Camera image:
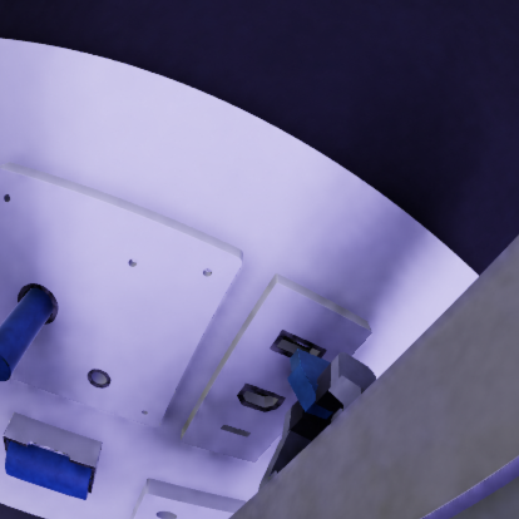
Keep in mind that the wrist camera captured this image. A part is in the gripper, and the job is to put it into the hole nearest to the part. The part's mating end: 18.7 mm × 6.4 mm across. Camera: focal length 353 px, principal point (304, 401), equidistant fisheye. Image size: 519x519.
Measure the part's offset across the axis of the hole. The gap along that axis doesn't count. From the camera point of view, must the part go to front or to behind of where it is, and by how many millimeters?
To behind, 1.7 mm
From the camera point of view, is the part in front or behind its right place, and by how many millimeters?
In front, 1.7 mm
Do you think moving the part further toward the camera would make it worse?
Yes
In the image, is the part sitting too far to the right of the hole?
Yes
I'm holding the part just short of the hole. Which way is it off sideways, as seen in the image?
Right.
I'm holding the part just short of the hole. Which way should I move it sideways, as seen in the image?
Left.
